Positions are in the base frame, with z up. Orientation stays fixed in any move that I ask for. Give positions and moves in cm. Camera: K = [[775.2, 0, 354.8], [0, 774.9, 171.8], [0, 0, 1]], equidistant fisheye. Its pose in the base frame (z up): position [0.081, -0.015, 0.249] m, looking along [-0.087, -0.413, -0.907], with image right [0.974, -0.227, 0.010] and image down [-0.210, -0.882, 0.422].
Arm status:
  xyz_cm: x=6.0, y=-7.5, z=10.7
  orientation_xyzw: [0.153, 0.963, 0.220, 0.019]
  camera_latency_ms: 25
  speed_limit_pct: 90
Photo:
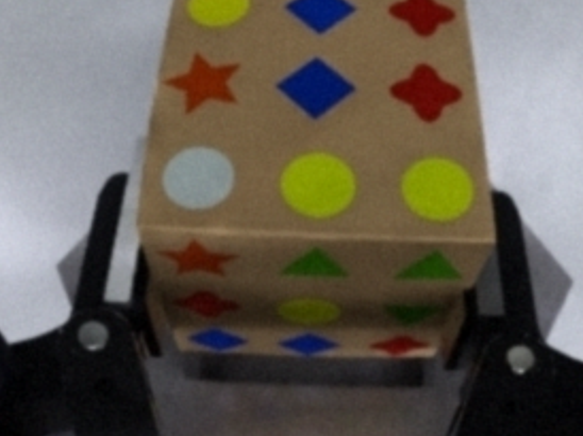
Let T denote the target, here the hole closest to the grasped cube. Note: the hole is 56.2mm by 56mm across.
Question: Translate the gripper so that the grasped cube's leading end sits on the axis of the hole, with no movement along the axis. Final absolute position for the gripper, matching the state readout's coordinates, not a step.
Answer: x=6.0, y=-7.5, z=10.8
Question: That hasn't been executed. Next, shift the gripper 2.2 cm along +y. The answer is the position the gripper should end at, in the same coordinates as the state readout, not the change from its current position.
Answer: x=6.0, y=-5.3, z=10.7
